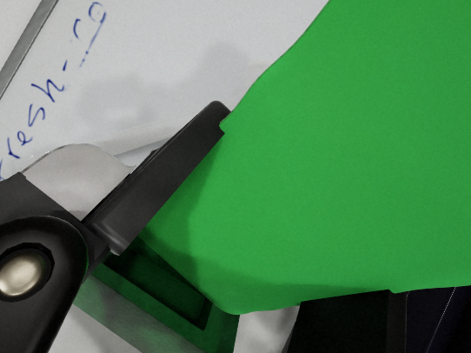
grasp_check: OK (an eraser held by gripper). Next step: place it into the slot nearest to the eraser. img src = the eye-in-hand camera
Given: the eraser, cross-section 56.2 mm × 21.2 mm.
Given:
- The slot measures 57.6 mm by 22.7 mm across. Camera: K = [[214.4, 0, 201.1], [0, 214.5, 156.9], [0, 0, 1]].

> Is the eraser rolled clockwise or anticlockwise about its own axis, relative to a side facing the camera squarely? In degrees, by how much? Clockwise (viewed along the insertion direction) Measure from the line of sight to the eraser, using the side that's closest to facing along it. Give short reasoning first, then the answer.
Across its leading end, its midline runs from (146, 212) to (229, 288)
Square to the camera, that would run from (166, 199) to (214, 311)
So it's rolled about 28° anticlockwise
Answer: 28 degrees anticlockwise
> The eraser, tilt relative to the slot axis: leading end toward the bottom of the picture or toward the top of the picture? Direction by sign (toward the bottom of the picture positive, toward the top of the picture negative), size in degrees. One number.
-12
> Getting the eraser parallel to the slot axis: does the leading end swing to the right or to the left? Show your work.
Leading end at (188, 250)
50 mm back along its center line: (275, 203)
If it were straight, that would be at (243, 166)
The difference has a component of 28.6 px to the right
At about 3.03 px/mm, that's 28.6 / 3.03 = 9.4 mm
Its tail end leans asin(9.4 / 50) = 11° that way, so its leading end points to the left
Answer: right
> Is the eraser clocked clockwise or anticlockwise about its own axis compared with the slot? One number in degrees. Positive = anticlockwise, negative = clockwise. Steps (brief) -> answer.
Across its leading end, its midline runs from (146, 212) to (229, 288)
Matched to the slot, that would run from (145, 213) to (230, 286)
So it's rolled about 1° clockwise
Answer: -1
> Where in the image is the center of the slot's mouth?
(161, 272)
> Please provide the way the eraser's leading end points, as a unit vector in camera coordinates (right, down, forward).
[-0.54, 0.55, 0.64]
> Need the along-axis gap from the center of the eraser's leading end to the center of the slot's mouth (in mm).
22.5
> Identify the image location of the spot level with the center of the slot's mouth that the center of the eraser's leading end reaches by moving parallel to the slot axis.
(172, 274)
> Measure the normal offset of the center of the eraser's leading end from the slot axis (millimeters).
5.8
